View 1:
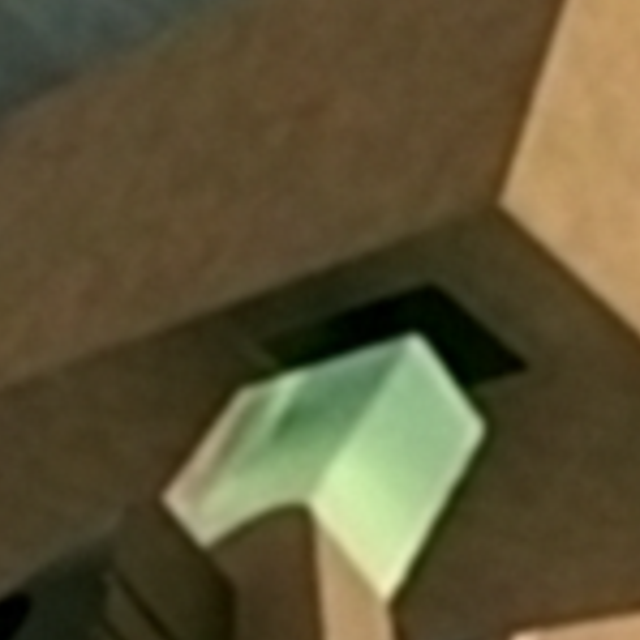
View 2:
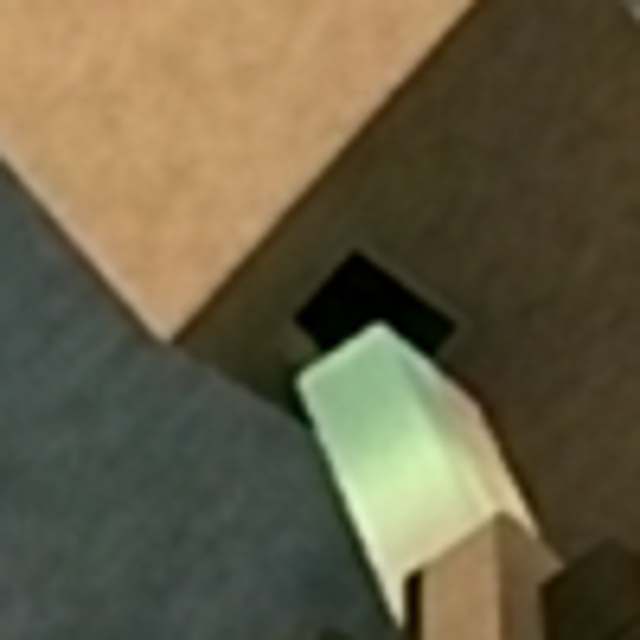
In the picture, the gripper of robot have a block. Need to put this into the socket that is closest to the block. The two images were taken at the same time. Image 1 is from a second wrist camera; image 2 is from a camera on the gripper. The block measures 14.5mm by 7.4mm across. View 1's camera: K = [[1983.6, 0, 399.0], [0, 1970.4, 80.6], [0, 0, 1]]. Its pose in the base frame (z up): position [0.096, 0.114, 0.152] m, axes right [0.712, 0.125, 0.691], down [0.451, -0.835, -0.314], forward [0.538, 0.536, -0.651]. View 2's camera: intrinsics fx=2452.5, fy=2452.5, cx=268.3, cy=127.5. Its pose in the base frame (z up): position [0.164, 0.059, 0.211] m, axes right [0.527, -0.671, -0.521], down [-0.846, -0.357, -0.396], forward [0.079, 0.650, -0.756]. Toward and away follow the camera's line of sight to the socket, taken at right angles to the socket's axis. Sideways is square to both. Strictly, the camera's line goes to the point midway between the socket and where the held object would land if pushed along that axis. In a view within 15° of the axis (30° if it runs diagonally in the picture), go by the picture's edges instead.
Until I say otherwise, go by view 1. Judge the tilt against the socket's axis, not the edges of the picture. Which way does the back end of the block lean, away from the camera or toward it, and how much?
Toward the camera, 12 degrees.

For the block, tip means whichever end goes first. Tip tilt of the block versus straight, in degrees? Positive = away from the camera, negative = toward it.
+12°

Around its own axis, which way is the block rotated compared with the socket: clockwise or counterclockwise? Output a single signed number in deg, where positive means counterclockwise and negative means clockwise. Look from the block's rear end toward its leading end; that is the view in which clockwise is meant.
-3

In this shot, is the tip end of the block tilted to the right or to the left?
It's tilted to the right.

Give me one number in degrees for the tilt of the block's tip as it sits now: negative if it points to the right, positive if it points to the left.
-10°

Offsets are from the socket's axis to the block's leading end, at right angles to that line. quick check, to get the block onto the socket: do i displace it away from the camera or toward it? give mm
away from the camera, 1.9 mm

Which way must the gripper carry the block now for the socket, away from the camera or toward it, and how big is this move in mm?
Away from the camera, 1.9 mm.
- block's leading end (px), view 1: (360, 407)
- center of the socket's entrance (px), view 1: (389, 355)
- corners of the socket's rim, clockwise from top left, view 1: (253, 343), (433, 280), (534, 368), (350, 422)
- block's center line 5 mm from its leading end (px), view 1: (325, 462)
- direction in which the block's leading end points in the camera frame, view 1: [0.39, -0.50, 0.77]
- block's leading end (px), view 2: (386, 389)
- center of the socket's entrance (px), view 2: (367, 334)
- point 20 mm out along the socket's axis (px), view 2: (534, 509)
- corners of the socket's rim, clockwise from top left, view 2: (354, 247), (461, 325), (380, 415), (268, 344)
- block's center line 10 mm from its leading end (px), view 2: (435, 499)
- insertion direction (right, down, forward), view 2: [-0.54, -0.54, 0.65]
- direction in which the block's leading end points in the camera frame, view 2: [-0.31, -0.68, 0.67]
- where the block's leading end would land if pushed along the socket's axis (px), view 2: (344, 344)
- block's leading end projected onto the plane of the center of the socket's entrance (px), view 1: (386, 336)
